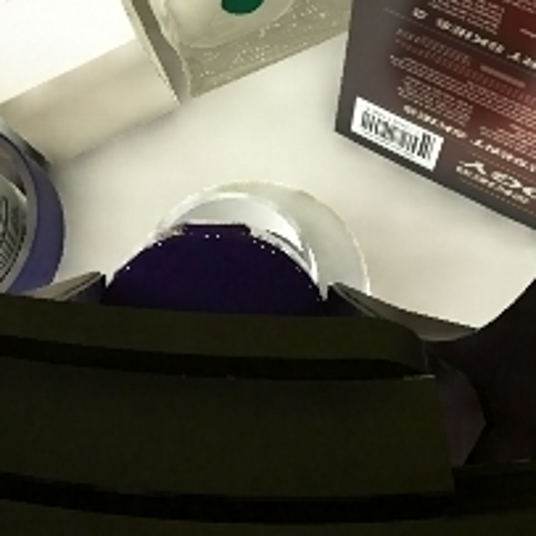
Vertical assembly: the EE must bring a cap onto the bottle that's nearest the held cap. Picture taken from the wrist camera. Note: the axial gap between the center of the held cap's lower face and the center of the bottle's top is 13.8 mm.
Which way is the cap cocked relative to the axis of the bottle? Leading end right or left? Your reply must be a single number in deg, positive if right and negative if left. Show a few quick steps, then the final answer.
Leading end at (213, 326)
10 mm back along its center line: (212, 338)
If it were straight, that would be at (202, 319)
The difference has a component of 8.7 px right
At about 4.97 px/mm, that's 8.7 / 4.97 = 1.8 mm
Its tail end leans asin(1.8 / 10) = 10° that way, so its leading end points left
So: -10
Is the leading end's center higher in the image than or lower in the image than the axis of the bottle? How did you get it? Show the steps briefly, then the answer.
Leading end at (213, 326), bottle at (226, 270)
Gap along the axis ≈ 13.8 mm
Pushed straight on, it lands at (225, 334)
Its miss has a component of 63.5 px down in the image
Scale that way ≈ 4.15 px/mm
Offset = 63.5 / 4.15 = 15.3 mm
So: Lower
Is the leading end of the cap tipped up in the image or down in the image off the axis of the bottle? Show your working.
Leading end at (213, 326)
10 mm back along its center line: (212, 338)
If it were straight, that would be at (202, 319)
The difference has a component of 18.7 px down in the image
At about 4.79 px/mm, that's 18.7 / 4.79 = 3.9 mm
Its tail end leans asin(3.9 / 10) = 23° that way, so its leading end points up in the image
So: Up
